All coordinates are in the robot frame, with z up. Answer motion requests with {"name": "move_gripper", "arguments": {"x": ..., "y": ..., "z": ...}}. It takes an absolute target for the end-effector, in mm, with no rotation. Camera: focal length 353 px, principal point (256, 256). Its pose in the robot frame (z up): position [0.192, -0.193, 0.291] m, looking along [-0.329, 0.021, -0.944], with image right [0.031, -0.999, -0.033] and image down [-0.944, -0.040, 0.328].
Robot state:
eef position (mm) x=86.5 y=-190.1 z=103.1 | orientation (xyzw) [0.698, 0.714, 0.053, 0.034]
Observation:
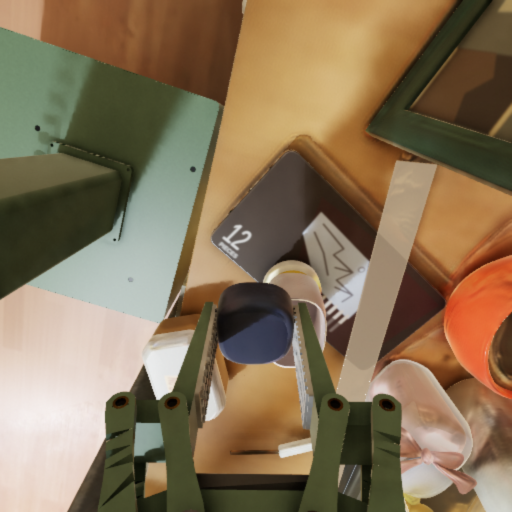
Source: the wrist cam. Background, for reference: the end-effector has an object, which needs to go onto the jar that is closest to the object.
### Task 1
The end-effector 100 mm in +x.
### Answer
{"name": "move_gripper", "arguments": {"x": 186.5, "y": -190.1, "z": 103.1}}

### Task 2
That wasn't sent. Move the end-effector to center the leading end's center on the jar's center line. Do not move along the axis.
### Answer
{"name": "move_gripper", "arguments": {"x": 63.8, "y": -218.0, "z": 103.1}}
